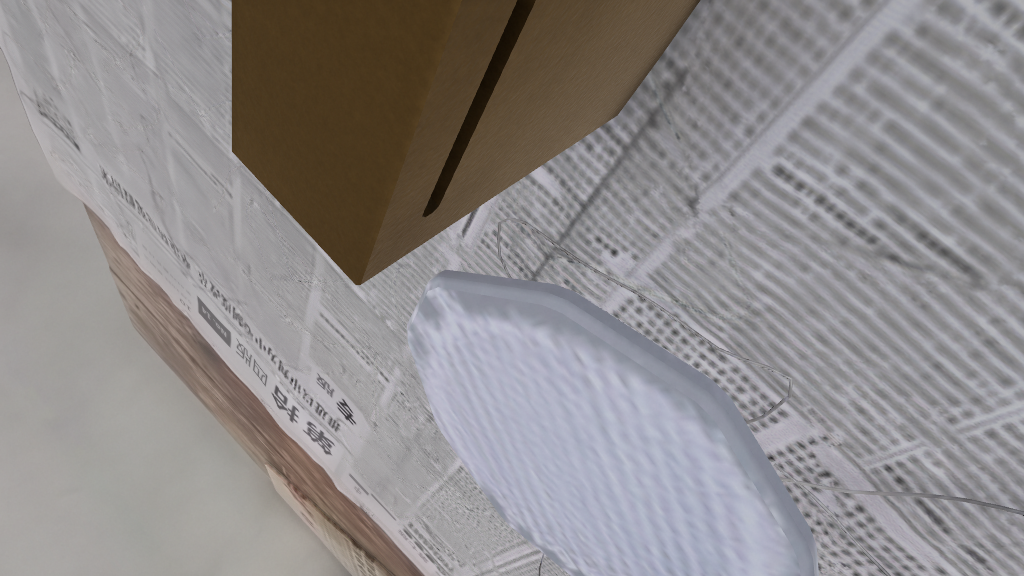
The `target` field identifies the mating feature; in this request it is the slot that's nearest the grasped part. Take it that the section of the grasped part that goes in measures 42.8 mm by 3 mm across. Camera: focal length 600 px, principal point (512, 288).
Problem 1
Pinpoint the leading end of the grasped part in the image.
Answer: (419, 298)

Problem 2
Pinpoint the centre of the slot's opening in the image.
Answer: (475, 113)

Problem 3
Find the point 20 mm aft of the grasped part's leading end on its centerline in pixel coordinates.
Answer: (535, 423)

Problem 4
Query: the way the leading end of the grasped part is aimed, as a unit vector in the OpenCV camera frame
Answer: [-0.68, -0.72, 0.09]

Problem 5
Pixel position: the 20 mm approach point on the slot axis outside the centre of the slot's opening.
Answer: (590, 229)

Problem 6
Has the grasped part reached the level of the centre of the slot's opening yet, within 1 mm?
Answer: No

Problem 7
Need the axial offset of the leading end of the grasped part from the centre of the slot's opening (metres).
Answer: 0.012

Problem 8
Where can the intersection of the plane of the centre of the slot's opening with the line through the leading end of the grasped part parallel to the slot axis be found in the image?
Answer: (354, 228)

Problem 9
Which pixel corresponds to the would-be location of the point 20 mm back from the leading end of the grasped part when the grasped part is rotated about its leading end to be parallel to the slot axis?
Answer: (536, 422)

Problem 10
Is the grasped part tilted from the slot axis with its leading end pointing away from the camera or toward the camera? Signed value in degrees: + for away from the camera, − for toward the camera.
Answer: -0.5

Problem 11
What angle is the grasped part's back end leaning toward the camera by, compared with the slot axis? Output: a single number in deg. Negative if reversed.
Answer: -0.5

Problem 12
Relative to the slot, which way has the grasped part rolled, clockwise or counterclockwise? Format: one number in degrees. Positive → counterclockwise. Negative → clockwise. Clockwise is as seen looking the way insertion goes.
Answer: 1.4

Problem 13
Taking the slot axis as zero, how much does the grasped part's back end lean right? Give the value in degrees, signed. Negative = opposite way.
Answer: -0.7

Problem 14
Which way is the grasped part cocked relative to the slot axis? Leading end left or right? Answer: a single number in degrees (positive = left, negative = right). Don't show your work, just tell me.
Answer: -0.7
